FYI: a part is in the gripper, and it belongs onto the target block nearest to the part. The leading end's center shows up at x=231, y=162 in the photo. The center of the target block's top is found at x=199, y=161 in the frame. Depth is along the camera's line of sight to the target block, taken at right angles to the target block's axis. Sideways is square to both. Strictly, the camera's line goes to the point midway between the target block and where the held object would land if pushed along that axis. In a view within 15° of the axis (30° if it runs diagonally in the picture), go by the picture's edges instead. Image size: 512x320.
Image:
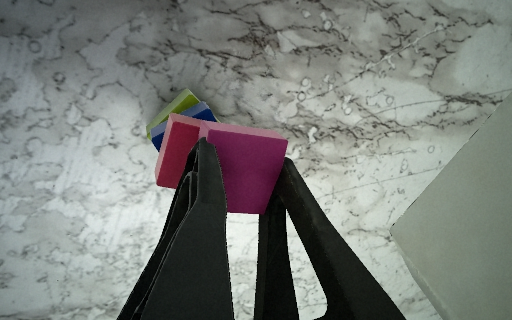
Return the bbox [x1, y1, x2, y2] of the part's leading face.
[187, 119, 274, 200]
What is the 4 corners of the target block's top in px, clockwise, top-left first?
x=173, y=120, x=243, y=137, x=223, y=198, x=155, y=186
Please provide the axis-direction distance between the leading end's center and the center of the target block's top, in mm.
16.6 mm
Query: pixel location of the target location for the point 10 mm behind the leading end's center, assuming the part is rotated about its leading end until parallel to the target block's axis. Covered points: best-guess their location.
x=238, y=172
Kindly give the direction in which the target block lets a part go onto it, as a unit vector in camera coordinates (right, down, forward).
[-0.30, -0.37, 0.88]
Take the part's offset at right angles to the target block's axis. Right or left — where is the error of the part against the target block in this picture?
Right
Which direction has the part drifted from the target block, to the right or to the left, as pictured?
It has drifted to the right.
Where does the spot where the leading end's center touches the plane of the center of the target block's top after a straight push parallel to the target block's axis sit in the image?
x=222, y=148
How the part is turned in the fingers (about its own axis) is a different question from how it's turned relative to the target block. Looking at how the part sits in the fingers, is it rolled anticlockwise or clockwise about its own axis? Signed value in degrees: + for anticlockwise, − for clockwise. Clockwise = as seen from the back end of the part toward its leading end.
6.9
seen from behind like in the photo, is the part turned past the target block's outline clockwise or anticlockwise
anticlockwise
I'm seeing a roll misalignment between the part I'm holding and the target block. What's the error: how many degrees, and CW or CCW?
5.7° CCW
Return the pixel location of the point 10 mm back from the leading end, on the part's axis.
x=238, y=171
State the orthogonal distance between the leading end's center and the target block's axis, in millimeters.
11.3 mm
